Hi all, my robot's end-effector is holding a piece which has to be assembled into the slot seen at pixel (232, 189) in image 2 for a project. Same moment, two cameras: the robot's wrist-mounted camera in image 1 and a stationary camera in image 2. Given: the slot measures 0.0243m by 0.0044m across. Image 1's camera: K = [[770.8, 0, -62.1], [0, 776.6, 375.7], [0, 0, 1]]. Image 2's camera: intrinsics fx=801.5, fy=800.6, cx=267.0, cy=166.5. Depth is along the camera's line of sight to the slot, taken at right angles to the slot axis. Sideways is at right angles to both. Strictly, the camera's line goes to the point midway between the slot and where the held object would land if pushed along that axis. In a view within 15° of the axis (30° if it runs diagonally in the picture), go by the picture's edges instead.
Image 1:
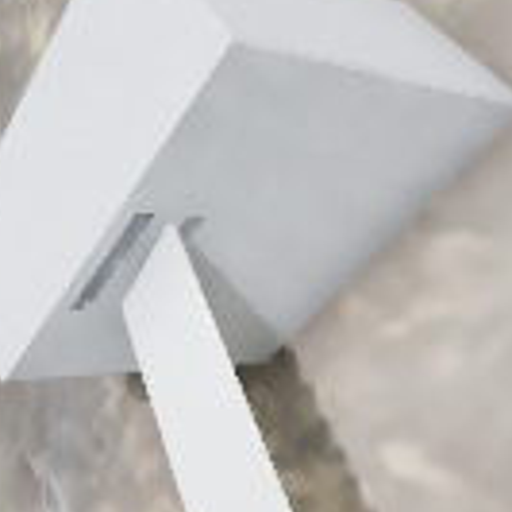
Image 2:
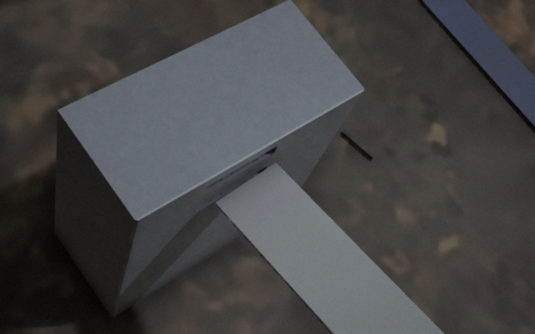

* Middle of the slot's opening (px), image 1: (159, 265)
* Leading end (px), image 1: (146, 267)
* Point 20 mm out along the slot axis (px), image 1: (215, 346)
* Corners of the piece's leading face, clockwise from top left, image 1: (168, 223), (174, 224), (126, 306), (121, 306)
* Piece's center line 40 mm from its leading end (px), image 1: (213, 452)
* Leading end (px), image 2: (245, 183)
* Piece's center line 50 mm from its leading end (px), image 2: (369, 312)
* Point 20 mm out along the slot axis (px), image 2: (274, 245)
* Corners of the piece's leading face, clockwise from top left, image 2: (215, 202), (274, 162), (275, 164), (215, 204)
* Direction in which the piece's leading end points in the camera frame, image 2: [-0.62, -0.63, 0.47]
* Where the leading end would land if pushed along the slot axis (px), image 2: (241, 176)
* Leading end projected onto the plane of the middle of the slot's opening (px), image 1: (140, 258)

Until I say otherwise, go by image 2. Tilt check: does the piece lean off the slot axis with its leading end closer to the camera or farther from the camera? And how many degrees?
Farther, 15°

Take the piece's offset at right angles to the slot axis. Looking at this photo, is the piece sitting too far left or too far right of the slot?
It's sitting too far right.

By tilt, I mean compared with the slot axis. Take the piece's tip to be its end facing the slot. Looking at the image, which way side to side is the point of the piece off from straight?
Left

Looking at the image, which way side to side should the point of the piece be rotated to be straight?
Right

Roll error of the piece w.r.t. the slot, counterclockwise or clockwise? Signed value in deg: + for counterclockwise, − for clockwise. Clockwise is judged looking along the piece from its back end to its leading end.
8

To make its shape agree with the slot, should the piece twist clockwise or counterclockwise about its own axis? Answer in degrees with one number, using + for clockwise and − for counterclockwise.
8

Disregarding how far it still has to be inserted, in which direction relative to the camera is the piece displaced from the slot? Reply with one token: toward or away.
toward

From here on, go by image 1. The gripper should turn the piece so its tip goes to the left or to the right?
So the tip goes to the left.

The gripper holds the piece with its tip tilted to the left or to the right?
The tip is tilted to the right.
